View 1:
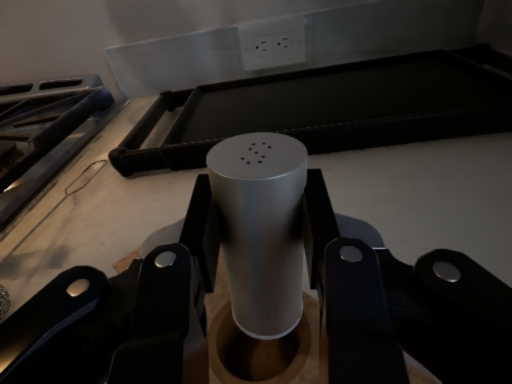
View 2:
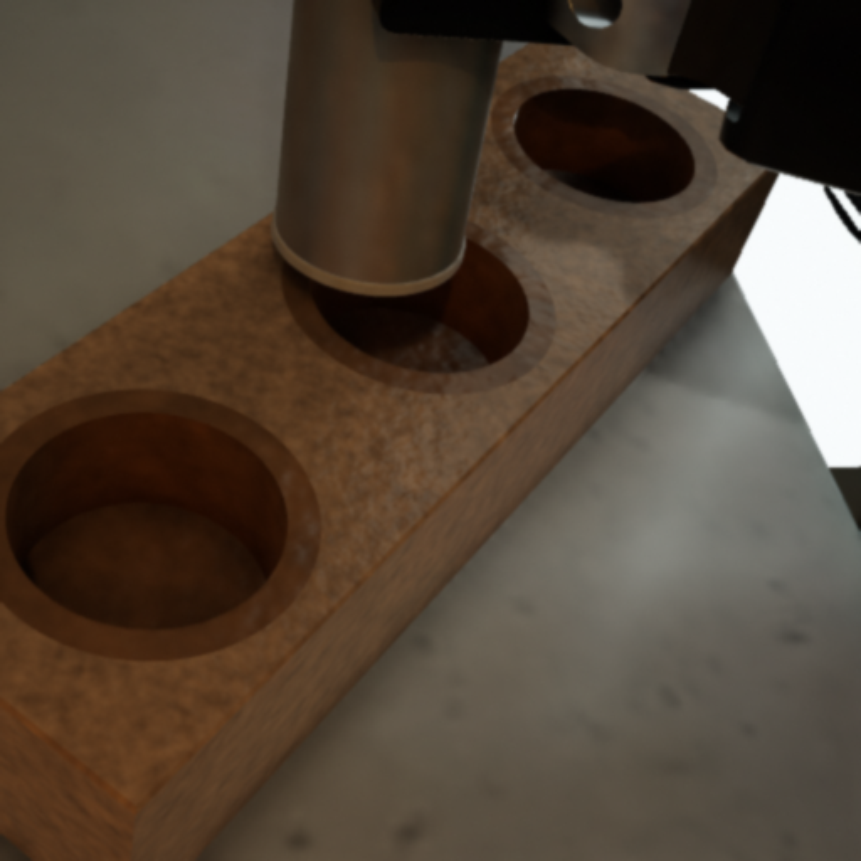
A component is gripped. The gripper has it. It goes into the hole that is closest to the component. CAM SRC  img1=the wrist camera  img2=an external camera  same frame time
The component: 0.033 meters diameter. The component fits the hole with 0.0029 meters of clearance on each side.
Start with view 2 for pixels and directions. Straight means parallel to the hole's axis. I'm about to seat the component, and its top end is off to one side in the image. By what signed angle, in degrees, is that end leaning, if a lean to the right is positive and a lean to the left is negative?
-3°
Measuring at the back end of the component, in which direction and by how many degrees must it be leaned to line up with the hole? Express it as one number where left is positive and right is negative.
-3°
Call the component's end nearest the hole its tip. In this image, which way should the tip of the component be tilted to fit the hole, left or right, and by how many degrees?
Left, 3 degrees
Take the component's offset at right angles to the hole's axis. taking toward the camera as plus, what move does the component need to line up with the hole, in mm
+2.2 mm
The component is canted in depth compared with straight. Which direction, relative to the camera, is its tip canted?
Toward the camera
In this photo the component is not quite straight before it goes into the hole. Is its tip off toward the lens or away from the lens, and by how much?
Toward the lens, 4°
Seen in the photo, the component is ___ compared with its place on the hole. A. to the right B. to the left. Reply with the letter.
B
